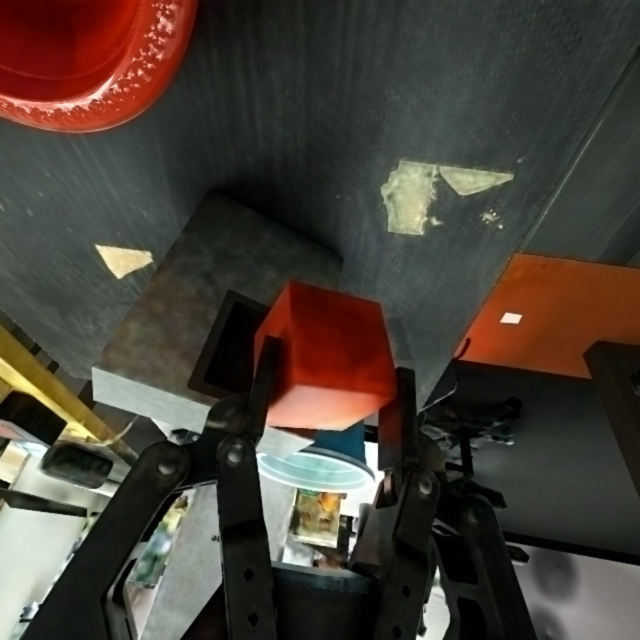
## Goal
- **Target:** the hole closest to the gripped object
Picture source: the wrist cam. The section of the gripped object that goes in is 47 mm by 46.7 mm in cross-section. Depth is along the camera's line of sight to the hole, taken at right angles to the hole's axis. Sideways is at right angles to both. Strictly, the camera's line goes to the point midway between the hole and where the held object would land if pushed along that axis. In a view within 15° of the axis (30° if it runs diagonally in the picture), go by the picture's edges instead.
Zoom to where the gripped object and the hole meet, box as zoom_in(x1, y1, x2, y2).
zoom_in(120, 250, 450, 580)
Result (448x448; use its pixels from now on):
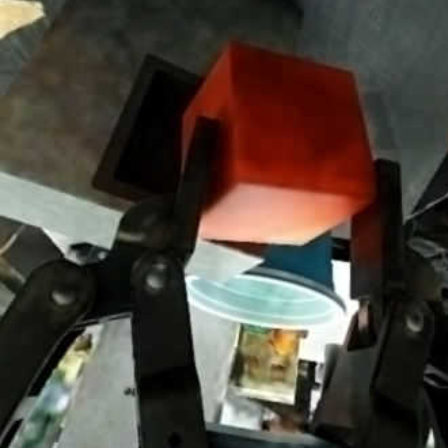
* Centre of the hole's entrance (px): (198, 143)
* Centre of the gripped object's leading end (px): (241, 179)
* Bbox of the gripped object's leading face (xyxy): [178, 115, 302, 246]
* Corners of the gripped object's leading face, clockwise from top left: (181, 115), (289, 134), (302, 246), (178, 238)
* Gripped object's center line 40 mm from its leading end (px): (294, 129)
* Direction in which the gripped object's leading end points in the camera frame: [-0.46, 0.52, 0.72]
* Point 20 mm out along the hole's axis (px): (218, 119)
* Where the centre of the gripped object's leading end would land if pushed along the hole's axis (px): (233, 186)
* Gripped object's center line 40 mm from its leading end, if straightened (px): (295, 131)
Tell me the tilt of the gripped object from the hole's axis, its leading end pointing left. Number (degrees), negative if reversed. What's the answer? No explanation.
-1
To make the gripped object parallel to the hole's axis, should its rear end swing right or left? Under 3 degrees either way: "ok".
ok
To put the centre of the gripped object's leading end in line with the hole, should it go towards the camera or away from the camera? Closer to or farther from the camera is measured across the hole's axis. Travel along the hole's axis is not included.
Away
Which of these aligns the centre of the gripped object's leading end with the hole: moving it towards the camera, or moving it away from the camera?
Away
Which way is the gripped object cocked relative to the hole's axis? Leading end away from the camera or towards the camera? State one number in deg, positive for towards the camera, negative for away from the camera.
0
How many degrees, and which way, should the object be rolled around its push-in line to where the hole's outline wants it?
14° clockwise.
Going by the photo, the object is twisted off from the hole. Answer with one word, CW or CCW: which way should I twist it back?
CW
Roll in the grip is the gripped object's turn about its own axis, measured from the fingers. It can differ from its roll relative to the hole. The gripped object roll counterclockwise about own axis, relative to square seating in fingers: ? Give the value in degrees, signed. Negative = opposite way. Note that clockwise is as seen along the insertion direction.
11
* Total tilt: 1 degree
